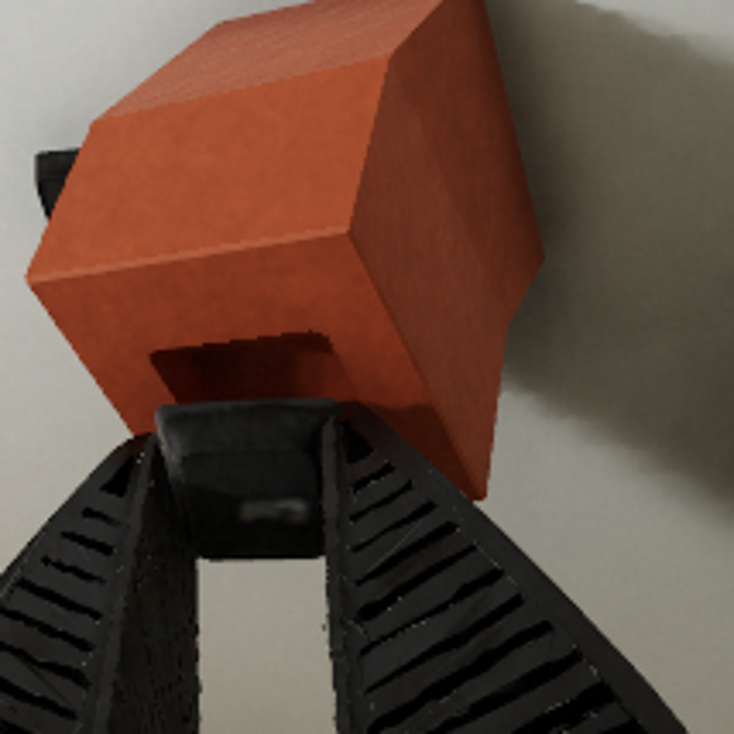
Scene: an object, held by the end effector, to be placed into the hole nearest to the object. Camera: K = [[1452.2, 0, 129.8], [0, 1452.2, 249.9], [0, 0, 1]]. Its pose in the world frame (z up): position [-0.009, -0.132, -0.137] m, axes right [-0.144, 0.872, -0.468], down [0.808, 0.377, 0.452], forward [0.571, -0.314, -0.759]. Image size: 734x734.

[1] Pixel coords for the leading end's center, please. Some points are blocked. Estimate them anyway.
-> [261, 438]

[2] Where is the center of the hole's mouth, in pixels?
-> [269, 405]

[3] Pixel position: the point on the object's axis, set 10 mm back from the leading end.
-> [252, 505]

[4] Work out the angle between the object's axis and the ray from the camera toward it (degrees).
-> 40°

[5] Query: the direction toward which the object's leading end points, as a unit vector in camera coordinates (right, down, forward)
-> [0.16, -0.53, 0.83]

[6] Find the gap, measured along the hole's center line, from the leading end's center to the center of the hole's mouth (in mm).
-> 4 mm

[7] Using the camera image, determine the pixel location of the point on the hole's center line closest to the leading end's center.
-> [261, 435]

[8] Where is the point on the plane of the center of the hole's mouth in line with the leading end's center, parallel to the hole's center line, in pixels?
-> [269, 408]

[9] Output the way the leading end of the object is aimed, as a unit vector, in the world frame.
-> [0.02, -0.33, -0.94]

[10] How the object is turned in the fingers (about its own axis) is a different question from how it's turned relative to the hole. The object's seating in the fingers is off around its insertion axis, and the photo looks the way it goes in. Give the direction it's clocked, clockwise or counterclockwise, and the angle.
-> clockwise, 9°

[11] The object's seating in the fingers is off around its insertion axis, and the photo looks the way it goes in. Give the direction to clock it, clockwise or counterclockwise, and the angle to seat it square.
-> counterclockwise, 9°

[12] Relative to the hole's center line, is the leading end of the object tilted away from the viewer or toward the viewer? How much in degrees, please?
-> Away, 14°

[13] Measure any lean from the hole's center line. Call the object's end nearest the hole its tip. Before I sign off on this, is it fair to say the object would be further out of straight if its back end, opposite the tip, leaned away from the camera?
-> No

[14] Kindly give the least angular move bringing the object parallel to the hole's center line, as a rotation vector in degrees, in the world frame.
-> [5, 13, -5]

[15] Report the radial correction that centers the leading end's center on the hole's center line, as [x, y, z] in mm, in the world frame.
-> [-0.5, 0.0, 0.1]

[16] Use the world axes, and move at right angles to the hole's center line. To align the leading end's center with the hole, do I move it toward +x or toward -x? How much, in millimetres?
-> 0 mm

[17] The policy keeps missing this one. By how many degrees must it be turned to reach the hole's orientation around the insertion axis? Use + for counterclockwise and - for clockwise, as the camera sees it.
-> 14°

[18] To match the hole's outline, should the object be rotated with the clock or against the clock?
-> against

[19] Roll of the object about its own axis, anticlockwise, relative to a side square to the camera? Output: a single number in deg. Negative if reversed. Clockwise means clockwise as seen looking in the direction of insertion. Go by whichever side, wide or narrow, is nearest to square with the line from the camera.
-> 13

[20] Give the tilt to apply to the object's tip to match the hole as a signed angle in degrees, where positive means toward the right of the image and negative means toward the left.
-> +5°
